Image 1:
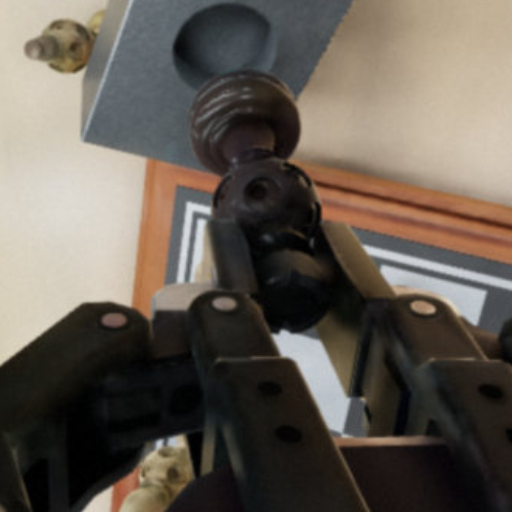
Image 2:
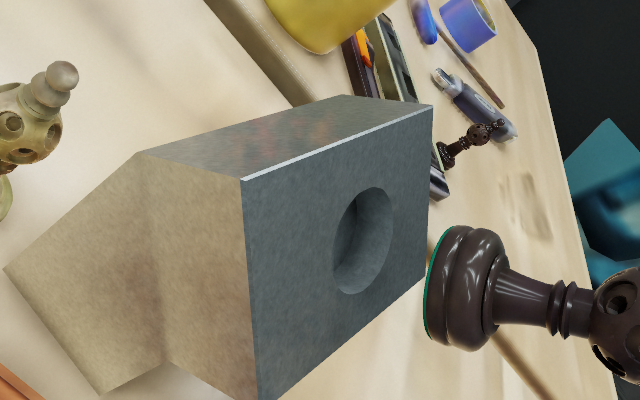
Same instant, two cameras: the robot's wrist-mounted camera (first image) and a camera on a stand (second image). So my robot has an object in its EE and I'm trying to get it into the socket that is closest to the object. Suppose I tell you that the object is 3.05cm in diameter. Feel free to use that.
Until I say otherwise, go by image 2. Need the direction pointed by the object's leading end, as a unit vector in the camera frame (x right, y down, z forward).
[-0.84, -0.13, 0.53]
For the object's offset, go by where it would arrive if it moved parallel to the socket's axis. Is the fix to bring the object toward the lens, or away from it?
Away from the lens, 1.3 mm.
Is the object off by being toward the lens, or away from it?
Toward the lens, 1.3 mm.
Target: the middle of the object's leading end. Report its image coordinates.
(445, 282)
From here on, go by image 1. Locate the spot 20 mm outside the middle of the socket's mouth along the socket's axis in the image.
(232, 89)
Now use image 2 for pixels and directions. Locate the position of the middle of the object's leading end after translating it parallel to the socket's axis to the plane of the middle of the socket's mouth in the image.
(358, 254)
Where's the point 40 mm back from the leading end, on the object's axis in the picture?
(621, 320)
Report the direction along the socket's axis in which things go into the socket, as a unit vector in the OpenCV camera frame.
[-0.79, -0.21, 0.58]
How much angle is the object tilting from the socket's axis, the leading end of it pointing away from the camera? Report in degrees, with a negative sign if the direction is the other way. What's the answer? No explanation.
-3.3
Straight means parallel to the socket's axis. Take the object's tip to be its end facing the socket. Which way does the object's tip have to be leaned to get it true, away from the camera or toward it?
Away
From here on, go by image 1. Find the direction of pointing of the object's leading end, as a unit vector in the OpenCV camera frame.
[-0.05, -0.64, 0.76]
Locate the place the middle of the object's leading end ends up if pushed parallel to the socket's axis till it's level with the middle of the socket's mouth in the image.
(229, 63)
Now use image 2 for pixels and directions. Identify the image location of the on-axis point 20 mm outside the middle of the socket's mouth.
(428, 259)
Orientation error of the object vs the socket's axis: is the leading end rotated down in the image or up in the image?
down
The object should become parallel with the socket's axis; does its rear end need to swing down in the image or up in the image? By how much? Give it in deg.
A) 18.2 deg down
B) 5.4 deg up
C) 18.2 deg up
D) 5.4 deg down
D
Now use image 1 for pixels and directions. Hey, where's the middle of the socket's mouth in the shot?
(224, 51)
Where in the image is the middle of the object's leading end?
(240, 115)
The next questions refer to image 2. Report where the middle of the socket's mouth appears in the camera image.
(364, 241)
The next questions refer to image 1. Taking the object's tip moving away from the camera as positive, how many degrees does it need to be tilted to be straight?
-6.3°
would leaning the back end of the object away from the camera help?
yes
